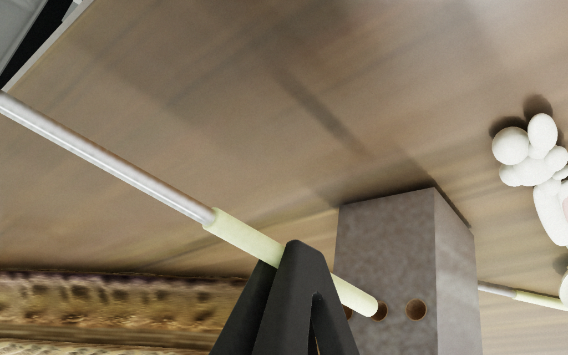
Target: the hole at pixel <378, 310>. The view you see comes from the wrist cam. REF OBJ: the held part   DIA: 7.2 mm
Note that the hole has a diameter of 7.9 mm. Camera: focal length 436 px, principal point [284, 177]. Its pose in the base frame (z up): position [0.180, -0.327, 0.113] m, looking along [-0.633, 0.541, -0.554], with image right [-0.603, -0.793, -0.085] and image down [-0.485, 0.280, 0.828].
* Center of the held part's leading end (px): [371, 308]
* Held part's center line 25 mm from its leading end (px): [332, 286]
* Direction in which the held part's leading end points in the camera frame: [0.63, 0.47, 0.62]
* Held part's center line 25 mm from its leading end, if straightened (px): [335, 285]
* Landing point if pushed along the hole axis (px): [397, 323]
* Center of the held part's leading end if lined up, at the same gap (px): [352, 294]
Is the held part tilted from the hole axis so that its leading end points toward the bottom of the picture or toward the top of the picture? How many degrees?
1.5° up
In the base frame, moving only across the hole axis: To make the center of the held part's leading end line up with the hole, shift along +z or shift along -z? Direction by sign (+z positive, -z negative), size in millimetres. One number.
-6
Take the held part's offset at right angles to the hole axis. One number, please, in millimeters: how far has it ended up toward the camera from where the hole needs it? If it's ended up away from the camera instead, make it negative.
+10 mm
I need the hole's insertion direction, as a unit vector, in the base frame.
[-1.00, 0.00, 0.00]
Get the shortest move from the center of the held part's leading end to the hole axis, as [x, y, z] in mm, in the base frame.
[0.0, 8.0, -6.1]
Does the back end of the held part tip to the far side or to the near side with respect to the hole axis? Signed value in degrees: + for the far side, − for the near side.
1.5
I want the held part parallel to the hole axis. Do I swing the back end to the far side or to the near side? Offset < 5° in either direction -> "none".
none
